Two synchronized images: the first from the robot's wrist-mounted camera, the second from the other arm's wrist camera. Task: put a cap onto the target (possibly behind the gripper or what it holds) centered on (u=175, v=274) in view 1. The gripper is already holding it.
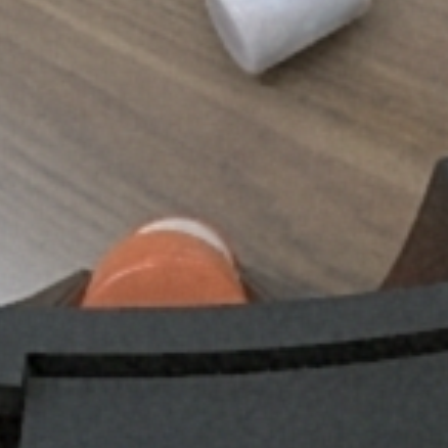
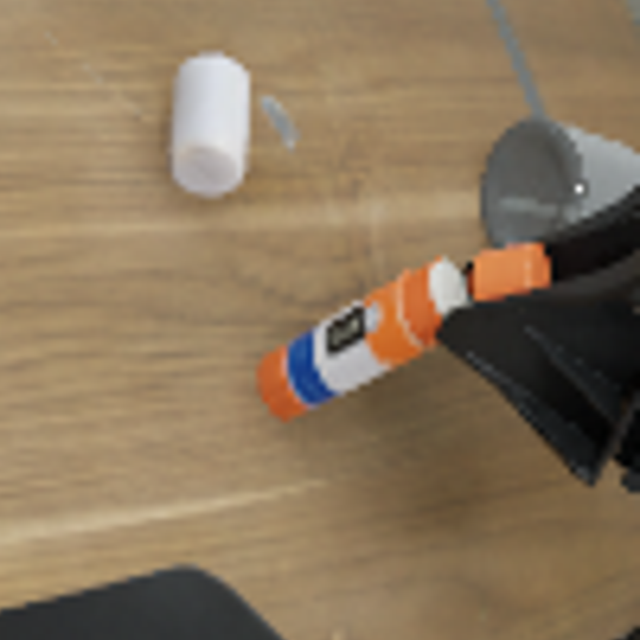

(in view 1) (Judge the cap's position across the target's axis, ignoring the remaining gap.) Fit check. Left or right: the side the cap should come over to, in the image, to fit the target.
Right
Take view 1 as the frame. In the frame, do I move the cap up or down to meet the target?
up
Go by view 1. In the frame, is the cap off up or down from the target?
down
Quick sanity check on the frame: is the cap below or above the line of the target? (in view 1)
Below
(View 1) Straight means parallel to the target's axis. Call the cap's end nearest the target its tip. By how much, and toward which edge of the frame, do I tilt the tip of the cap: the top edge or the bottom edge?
19° toward the bottom edge
